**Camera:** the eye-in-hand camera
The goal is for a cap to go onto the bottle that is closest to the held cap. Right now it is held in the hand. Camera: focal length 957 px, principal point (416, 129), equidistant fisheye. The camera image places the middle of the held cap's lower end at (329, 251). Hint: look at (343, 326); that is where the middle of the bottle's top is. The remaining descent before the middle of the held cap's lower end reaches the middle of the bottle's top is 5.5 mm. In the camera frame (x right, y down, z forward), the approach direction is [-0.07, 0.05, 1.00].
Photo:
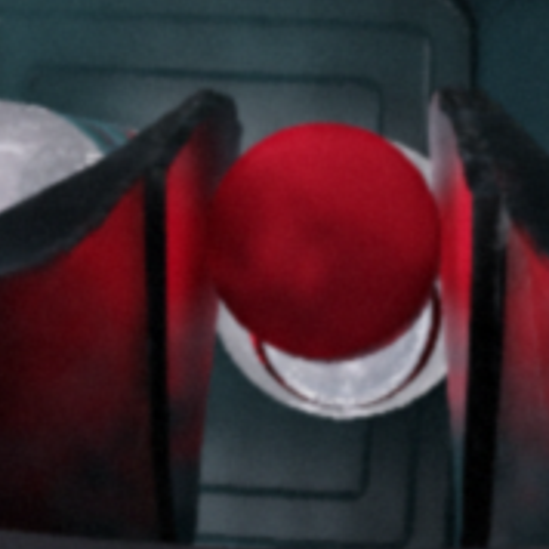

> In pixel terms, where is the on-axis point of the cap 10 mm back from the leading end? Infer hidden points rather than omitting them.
(323, 240)
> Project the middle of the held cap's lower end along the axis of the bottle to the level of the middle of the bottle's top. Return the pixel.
(330, 248)
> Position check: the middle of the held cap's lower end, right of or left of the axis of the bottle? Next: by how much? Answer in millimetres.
Left, 1.9 mm
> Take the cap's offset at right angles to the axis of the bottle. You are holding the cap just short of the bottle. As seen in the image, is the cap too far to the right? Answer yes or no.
No
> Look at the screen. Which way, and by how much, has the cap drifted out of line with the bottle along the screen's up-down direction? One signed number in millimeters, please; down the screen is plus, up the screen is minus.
-11.6 mm
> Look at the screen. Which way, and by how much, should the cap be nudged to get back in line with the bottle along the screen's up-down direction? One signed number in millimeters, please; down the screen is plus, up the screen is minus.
+11.6 mm
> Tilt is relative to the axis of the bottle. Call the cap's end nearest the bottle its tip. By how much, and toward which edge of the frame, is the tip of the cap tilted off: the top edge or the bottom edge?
13.0° toward the bottom edge
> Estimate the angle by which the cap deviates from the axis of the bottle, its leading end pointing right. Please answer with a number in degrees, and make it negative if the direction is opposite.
3.9
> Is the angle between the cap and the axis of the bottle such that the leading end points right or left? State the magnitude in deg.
Right, 3.9°
